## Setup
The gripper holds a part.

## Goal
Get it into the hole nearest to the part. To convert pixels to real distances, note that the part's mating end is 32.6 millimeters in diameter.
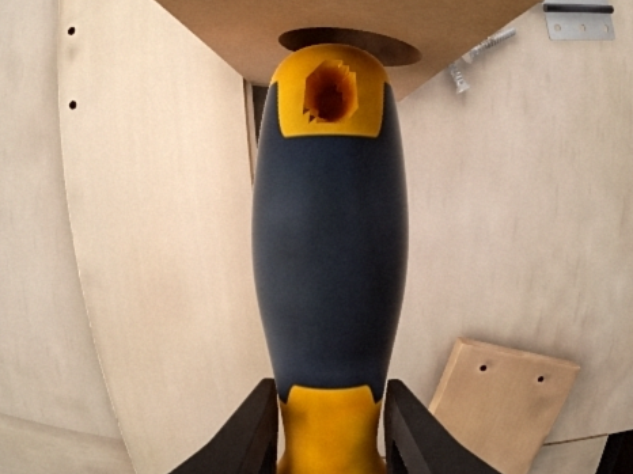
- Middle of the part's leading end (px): (331, 51)
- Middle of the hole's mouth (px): (350, 49)
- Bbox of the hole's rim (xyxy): [278, 27, 422, 66]
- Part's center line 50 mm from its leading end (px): (329, 271)
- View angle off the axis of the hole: 76°
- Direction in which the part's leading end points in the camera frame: [0.00, -1.00, -0.03]
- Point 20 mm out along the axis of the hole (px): (339, 134)
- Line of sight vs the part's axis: 69°
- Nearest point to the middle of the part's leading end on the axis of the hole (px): (349, 53)
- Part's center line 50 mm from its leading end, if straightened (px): (305, 264)
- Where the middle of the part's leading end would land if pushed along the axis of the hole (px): (331, 47)

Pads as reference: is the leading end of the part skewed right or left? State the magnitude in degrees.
Left, 1°

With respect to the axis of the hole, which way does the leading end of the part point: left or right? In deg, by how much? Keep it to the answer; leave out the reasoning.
Left, 6°

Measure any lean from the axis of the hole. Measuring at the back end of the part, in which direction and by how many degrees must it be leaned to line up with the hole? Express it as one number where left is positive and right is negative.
+6°

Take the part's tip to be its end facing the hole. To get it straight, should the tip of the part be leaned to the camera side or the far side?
Lean it 8° to the camera side.

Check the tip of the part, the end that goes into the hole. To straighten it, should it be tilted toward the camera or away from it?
Toward the camera
